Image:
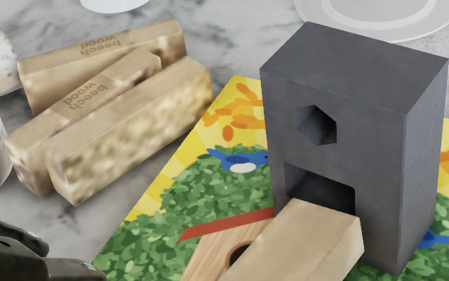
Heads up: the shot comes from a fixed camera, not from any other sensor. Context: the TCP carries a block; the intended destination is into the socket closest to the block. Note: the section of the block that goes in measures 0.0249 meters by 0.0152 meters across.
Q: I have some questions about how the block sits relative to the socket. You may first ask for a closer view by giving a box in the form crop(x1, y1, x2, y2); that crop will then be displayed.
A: crop(230, 81, 430, 281)
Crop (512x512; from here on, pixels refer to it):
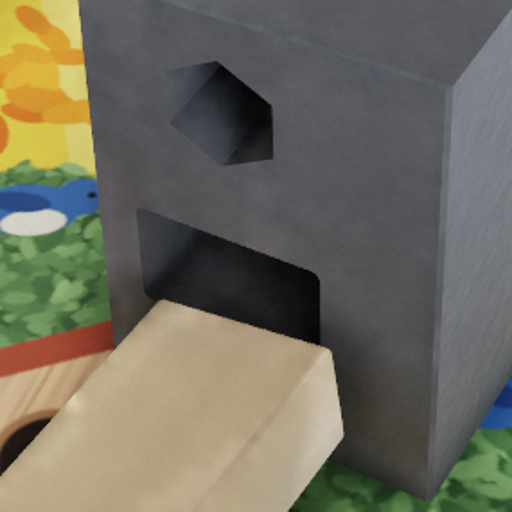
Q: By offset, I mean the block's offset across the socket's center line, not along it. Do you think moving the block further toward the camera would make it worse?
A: No
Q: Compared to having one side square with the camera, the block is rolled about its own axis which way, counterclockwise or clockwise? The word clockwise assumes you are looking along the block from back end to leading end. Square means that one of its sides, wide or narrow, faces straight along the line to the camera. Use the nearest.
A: counterclockwise
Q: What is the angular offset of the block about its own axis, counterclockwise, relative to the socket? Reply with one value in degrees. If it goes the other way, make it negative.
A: 8
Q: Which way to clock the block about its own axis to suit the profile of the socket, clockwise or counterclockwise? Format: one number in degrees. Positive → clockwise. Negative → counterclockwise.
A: 8
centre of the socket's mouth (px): (227, 285)
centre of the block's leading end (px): (252, 364)
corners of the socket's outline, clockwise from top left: (135, 205), (320, 274), (320, 365), (143, 295)
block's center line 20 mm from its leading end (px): (168, 471)
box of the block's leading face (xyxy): [159, 295, 347, 436]
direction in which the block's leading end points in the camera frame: [0.58, -0.57, 0.58]
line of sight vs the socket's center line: 53 deg
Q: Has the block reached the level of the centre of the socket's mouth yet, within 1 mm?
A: no
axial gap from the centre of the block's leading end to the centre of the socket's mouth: 4.3 mm
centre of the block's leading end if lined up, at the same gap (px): (210, 307)
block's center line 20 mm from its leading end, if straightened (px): (170, 474)
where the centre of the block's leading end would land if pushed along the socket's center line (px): (269, 342)
